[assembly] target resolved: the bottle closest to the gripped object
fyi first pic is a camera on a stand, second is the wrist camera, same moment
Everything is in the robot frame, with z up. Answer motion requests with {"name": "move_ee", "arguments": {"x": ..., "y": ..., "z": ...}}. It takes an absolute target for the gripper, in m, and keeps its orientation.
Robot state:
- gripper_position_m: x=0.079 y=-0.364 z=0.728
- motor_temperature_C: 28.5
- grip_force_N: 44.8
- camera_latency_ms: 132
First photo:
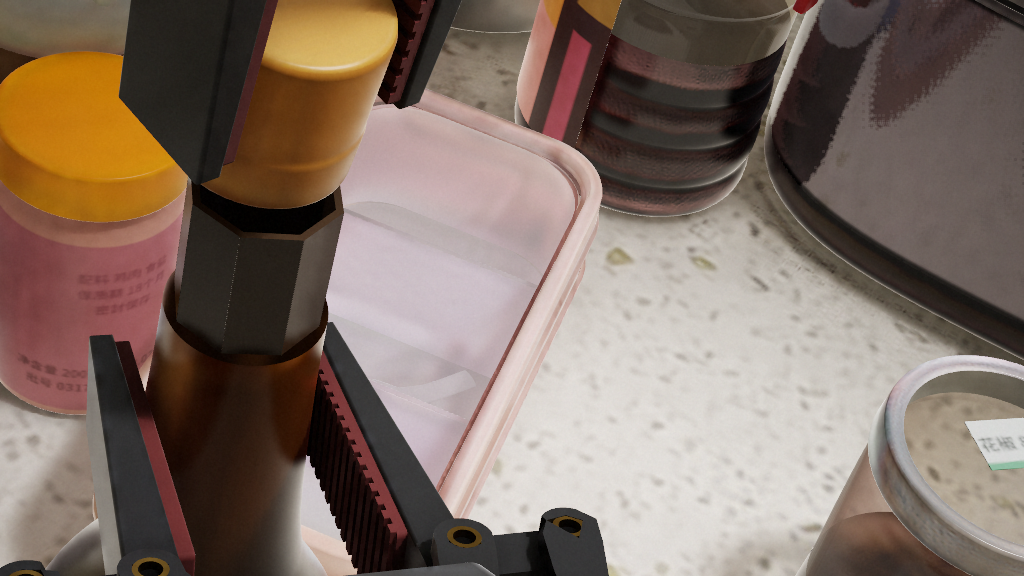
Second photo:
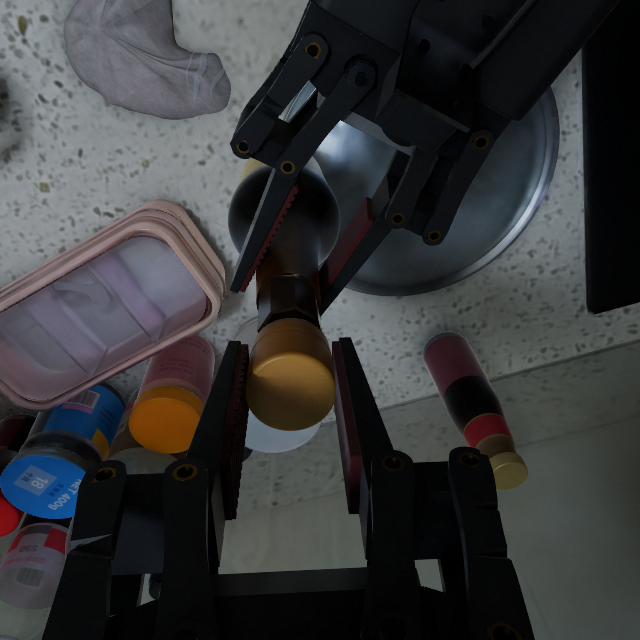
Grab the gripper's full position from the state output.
x=0.079 y=-0.364 z=0.728
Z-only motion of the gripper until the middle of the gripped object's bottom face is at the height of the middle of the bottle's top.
{"name": "move_ee", "arguments": {"x": 0.079, "y": -0.364, "z": 0.721}}
